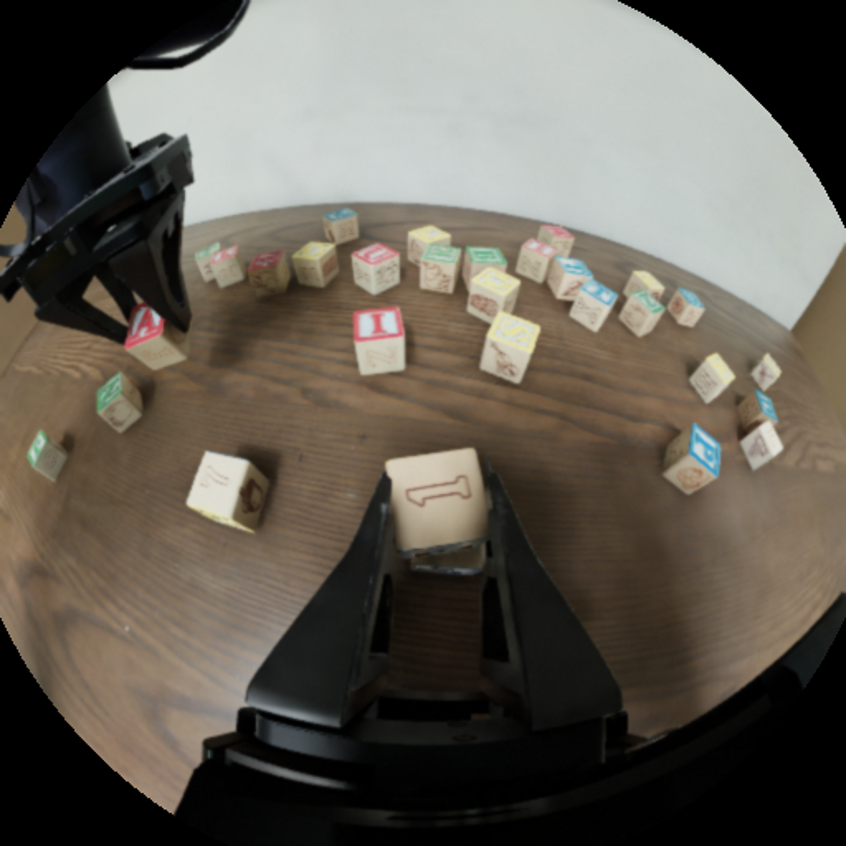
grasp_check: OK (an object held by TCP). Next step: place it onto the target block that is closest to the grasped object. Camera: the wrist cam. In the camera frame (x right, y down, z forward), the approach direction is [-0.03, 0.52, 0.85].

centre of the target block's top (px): [451, 531]
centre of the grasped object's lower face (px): [436, 516]
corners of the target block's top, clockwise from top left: [420, 493], [486, 499], [483, 570], [412, 564]
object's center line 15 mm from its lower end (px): [437, 508]
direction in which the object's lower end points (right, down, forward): [0.02, 0.48, 0.88]
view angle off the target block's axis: 13.7°
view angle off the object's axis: 11.8°
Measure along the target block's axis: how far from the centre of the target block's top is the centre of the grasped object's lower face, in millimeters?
Hard to tell from nearly end-on: probably 4 to 18 mm. A side view would settle it.
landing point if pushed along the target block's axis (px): [435, 520]
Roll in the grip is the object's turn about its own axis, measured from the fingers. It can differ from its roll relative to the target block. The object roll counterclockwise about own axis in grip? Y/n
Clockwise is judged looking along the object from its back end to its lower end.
yes
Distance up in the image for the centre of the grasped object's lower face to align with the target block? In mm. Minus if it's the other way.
-4.7
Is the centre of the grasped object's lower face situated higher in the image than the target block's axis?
yes
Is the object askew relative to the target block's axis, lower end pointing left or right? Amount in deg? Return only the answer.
2.7° right
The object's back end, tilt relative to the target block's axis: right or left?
left
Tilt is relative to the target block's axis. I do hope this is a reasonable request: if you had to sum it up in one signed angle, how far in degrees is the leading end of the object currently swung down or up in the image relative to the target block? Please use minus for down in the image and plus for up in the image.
+2.9°
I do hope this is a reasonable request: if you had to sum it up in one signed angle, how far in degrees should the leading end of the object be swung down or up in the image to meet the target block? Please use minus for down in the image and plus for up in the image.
-2.9°
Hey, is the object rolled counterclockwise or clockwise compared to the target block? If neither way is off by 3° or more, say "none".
counterclockwise
